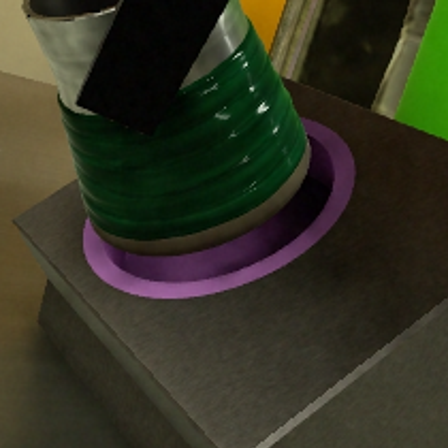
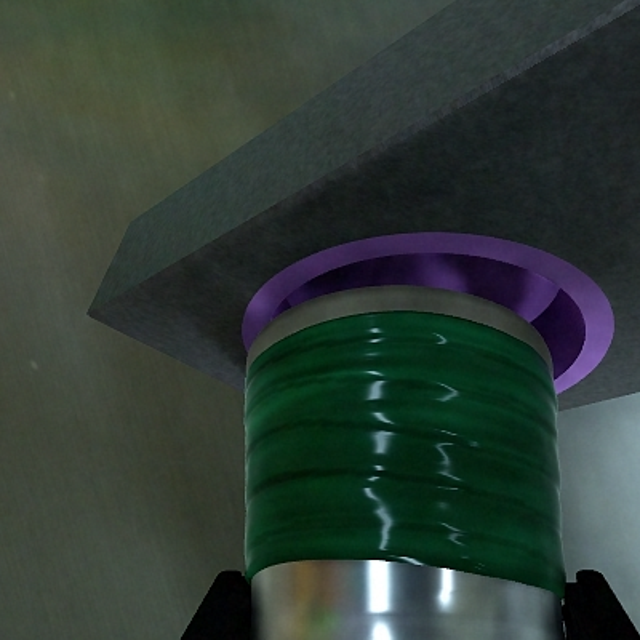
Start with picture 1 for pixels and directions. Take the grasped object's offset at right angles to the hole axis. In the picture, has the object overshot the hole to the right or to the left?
It has overshot to the left.
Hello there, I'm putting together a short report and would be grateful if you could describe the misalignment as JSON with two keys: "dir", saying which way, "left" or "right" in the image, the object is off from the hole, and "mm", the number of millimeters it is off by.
{"dir": "left", "mm": 2.2}
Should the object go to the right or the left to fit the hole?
It should go to the right.
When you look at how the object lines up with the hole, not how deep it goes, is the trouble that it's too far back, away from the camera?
Yes
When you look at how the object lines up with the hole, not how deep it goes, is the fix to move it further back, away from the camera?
No
